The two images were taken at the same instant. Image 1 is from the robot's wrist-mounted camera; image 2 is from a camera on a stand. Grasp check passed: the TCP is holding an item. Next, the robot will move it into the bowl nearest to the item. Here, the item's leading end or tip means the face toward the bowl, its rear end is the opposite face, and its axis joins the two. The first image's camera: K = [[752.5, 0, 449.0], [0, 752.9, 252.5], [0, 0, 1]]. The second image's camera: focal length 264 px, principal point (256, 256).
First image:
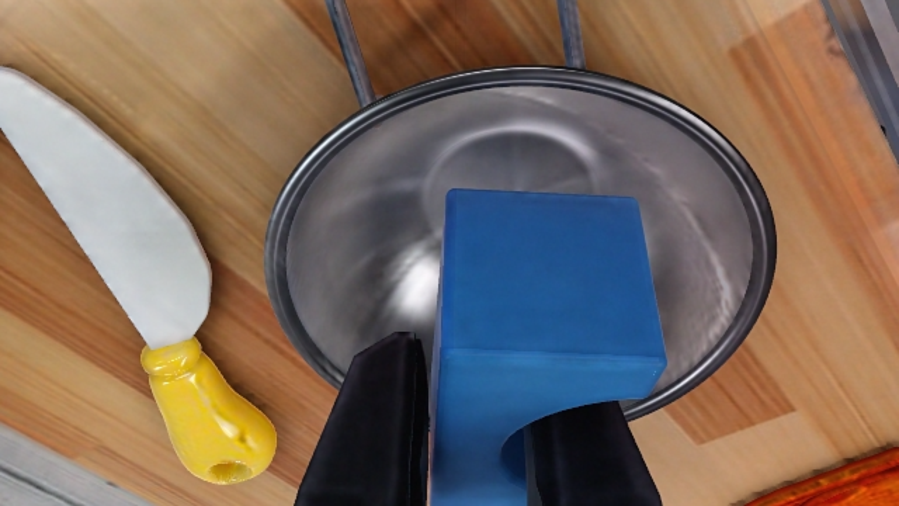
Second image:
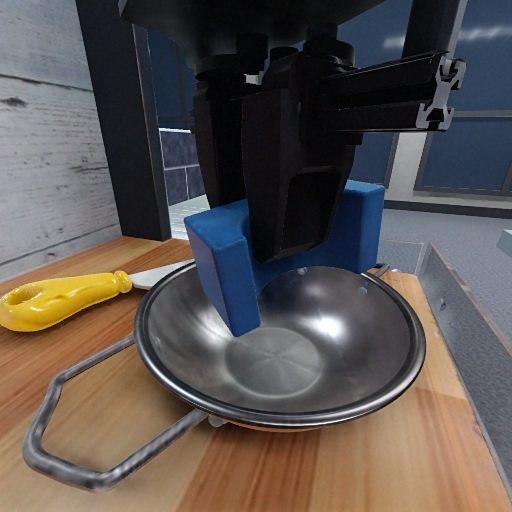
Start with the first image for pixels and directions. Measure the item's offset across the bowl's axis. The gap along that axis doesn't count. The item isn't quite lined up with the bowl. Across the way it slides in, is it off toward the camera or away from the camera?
toward

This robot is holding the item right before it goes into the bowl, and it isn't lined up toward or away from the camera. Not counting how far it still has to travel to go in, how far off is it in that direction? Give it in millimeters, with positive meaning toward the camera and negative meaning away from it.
+5.6 mm

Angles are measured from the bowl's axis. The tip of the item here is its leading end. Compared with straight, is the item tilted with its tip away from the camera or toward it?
It's tilted with its tip toward the camera.

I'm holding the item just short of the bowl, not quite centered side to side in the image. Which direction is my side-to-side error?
Rightward.

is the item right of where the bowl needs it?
yes

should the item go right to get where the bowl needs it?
no
